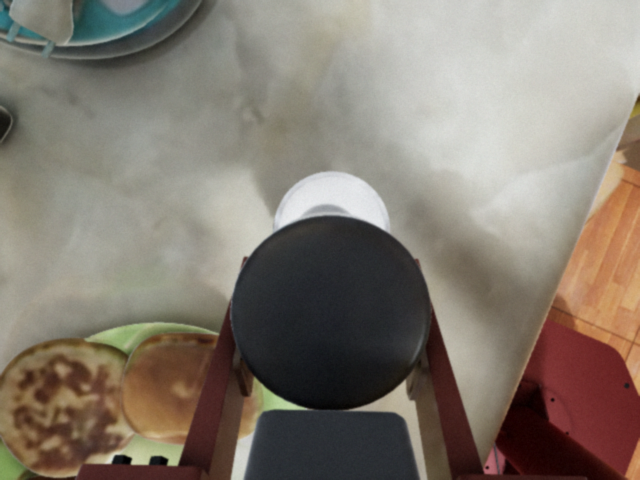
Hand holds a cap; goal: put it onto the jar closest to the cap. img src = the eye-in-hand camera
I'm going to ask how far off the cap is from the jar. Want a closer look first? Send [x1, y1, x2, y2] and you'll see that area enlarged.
[160, 90, 540, 470]
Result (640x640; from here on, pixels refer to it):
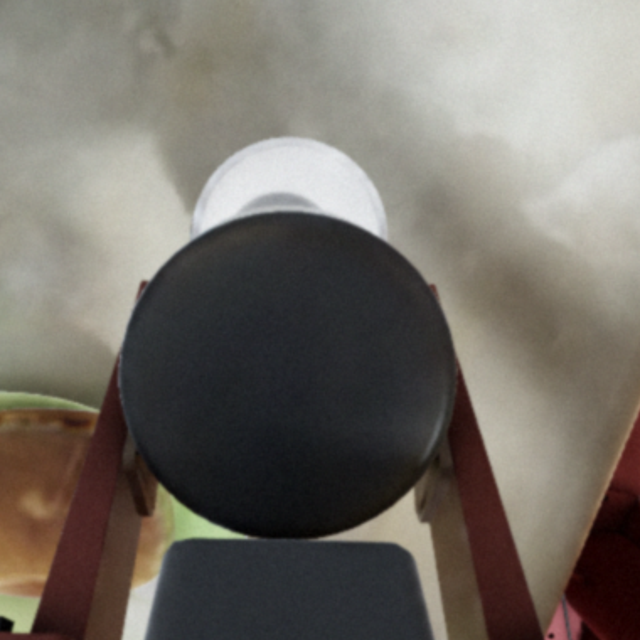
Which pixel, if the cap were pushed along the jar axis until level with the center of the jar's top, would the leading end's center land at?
(282, 333)
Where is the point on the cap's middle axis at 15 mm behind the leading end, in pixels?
(286, 368)
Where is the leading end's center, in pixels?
(285, 343)
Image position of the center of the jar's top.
(289, 234)
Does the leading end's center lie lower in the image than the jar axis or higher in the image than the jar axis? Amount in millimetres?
21.0 mm lower
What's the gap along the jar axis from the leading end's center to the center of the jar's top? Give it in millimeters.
Unclear from nearly end-on: probably 8 to 23 mm. A look from the side would settle it.
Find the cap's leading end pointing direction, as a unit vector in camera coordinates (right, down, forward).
[0.01, -0.12, 0.99]
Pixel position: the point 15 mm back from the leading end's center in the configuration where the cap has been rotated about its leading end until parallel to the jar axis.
(288, 354)
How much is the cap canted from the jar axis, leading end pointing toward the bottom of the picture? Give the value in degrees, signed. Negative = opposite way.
-9
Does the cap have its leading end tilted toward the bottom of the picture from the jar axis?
no
